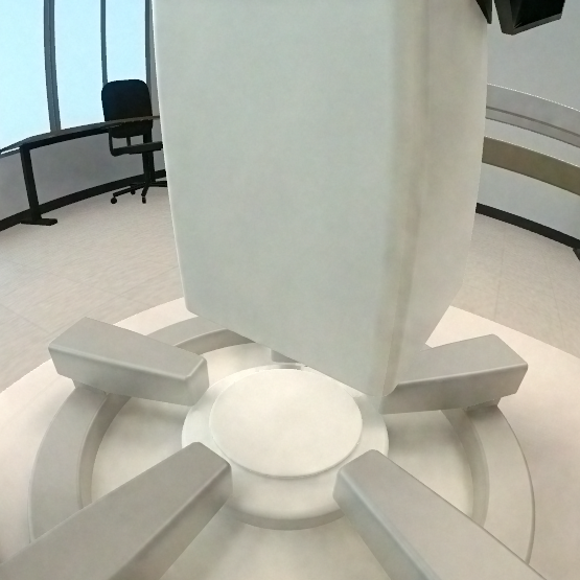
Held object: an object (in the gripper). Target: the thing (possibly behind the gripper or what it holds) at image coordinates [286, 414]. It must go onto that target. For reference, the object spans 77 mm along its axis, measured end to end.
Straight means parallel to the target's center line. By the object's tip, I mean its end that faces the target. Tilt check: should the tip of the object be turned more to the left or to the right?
left
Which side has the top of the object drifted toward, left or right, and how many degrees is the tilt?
Left, 3°
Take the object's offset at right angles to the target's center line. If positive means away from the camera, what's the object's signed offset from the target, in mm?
-8 mm
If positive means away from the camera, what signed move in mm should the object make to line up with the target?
+8 mm
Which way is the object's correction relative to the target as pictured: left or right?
Left
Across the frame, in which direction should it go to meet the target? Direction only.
left
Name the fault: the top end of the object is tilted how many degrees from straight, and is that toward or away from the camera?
8 degrees toward the camera
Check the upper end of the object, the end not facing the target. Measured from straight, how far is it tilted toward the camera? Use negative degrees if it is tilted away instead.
8°
